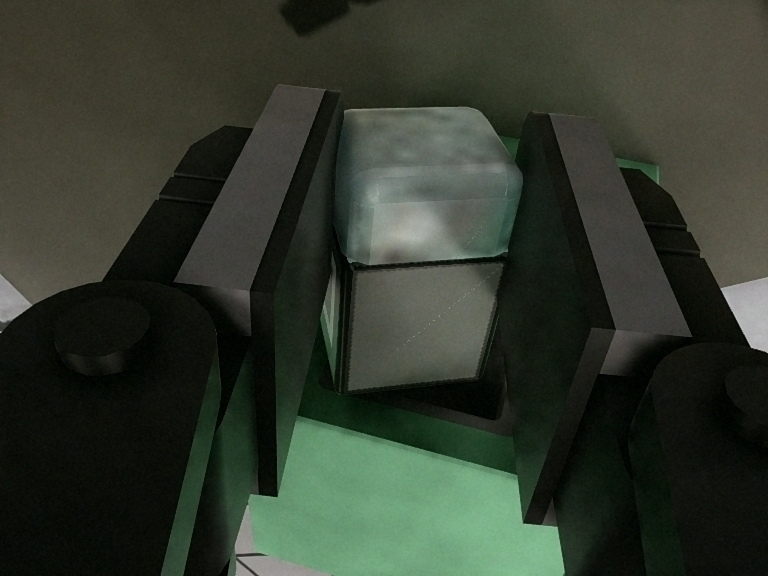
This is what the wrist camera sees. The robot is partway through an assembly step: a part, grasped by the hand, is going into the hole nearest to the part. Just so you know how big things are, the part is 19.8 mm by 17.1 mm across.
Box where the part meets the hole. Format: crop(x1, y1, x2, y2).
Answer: crop(150, 90, 560, 500)
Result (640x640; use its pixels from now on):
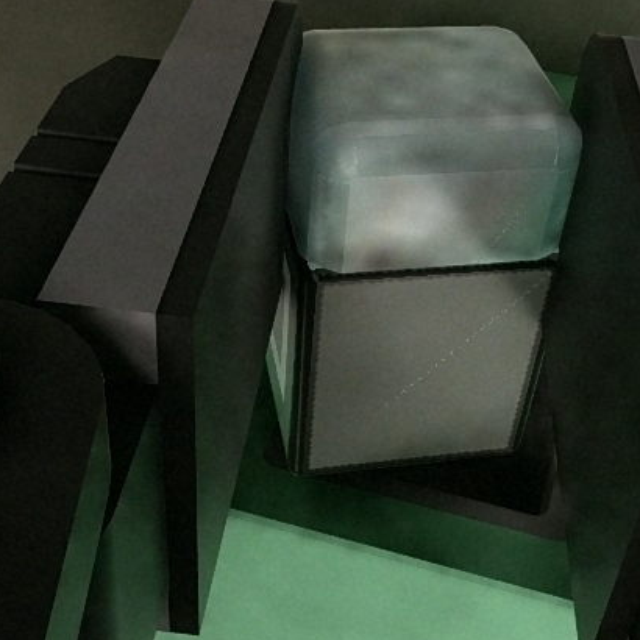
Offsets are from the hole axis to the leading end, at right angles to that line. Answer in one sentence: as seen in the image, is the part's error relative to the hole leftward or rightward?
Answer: Its error is leftward.
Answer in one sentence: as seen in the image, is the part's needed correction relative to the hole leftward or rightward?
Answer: Its needed correction is rightward.
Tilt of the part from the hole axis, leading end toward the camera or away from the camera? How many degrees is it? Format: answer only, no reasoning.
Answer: Toward, 1°
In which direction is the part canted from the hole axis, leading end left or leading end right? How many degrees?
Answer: Left, 1°
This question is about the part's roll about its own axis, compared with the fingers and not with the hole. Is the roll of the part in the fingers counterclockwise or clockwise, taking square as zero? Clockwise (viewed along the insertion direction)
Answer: Counterclockwise
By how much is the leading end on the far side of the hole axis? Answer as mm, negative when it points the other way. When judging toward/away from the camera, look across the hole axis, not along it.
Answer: -1.9
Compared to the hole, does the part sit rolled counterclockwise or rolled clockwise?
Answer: Counterclockwise
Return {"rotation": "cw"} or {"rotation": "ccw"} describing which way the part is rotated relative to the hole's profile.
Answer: {"rotation": "ccw"}
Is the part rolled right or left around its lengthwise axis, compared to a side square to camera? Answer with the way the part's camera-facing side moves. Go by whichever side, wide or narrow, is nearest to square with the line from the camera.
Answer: Right
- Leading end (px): (385,397)
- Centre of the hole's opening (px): (442,404)
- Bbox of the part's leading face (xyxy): [260, 325, 520, 483]
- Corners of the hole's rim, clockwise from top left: (355,308), (578,361), (546,518), (291,452)
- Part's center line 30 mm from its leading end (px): (427,99)
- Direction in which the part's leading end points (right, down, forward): [-0.09, 0.75, 0.66]
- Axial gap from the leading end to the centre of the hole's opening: 1.9 mm
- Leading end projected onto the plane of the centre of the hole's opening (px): (383,412)
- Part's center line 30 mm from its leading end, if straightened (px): (415,103)
